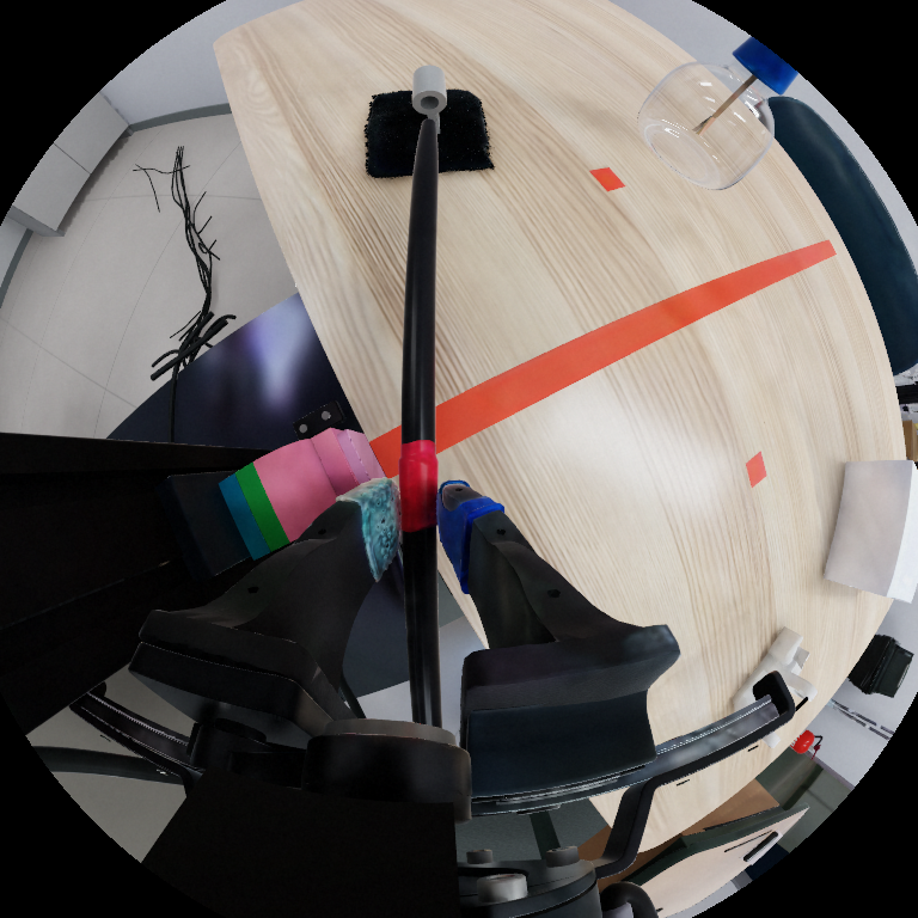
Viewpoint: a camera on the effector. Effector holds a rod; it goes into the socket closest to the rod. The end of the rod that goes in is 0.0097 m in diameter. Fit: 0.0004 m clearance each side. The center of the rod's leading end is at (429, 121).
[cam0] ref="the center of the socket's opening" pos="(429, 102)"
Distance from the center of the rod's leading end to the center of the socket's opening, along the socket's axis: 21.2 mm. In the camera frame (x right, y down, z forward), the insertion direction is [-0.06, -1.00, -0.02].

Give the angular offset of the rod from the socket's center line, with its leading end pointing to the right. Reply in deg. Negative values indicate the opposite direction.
3
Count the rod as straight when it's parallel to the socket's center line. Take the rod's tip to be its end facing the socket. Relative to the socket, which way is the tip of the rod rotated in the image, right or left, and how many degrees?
Right, 3 degrees
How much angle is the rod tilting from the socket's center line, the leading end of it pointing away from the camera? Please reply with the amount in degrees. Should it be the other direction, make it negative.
3
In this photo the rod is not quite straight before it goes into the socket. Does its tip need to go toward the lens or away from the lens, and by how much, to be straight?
Toward the lens, 3°
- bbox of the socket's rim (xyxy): [420, 96, 439, 109]
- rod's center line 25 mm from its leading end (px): (427, 146)
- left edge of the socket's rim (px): (420, 103)
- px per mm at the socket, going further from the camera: 1.3
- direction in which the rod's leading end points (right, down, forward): [-0.01, -1.00, 0.04]
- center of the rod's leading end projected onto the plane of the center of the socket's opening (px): (428, 102)
